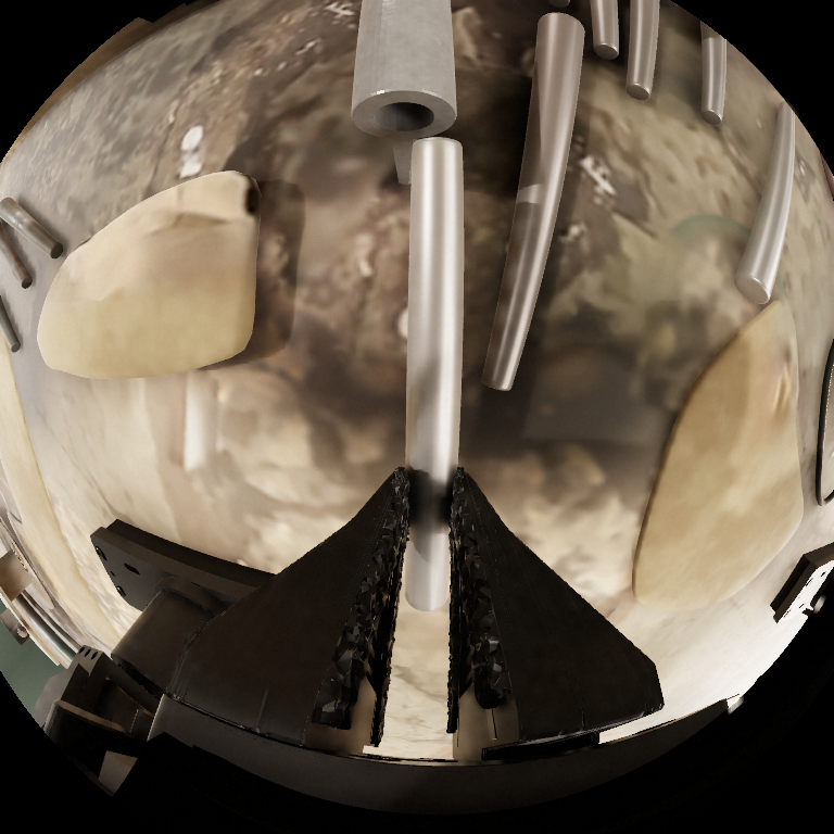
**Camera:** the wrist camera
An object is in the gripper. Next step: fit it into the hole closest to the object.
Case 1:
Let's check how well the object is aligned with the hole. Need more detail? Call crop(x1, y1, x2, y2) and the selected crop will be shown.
crop(260, 60, 550, 350)
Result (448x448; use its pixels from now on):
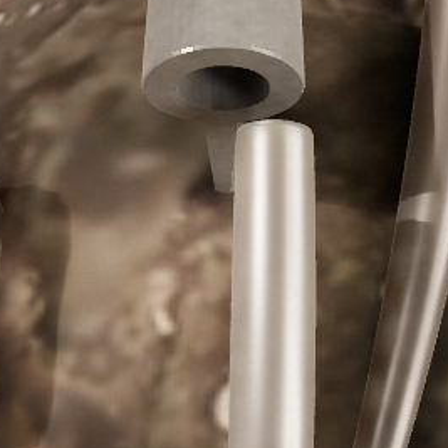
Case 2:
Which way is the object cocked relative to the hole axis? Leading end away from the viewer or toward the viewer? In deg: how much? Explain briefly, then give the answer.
If it were straight, the object would be seen about 62° from end-on
It's seen about 73° from end-on
Its tail end leans 73 - 62 = 11° away from the viewer, so its leading end points toward the viewer
So: Toward, 11 degrees
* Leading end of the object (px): (274,128)
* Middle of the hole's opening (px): (223,89)
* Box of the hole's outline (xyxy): [175, 65, 271, 110]
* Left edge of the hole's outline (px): (175,91)
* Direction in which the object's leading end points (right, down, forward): [0.00, -0.87, -0.50]
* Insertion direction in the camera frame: [0.00, -0.95, -0.32]
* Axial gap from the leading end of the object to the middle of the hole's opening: 6.8 mm
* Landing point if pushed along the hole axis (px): (274,90)
